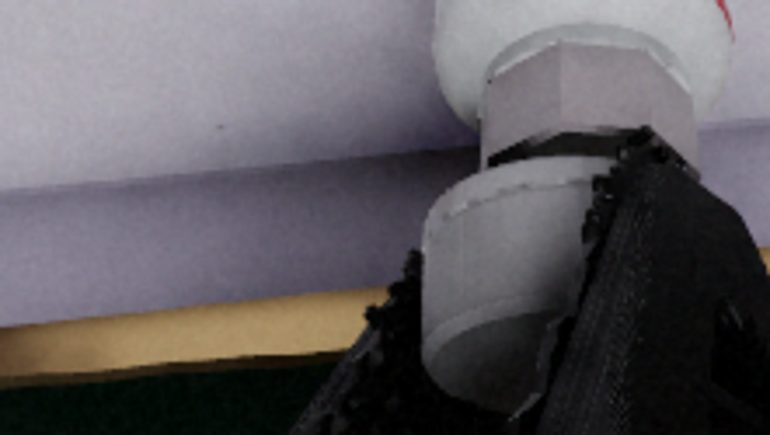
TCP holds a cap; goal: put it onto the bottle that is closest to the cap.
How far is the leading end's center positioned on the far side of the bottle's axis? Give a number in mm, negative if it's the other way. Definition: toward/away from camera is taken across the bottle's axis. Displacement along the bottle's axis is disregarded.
1.8

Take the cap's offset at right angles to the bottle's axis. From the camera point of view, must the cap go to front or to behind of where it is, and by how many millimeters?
To front, 1.8 mm

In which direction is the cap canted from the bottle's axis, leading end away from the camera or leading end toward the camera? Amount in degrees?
toward, 6°
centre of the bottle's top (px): [588, 192]
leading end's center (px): [565, 228]
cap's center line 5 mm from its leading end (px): [566, 271]
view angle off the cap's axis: 62°
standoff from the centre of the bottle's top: 3.2 mm
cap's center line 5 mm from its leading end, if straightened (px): [565, 269]
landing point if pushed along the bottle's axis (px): [564, 203]
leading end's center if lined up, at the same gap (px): [589, 218]
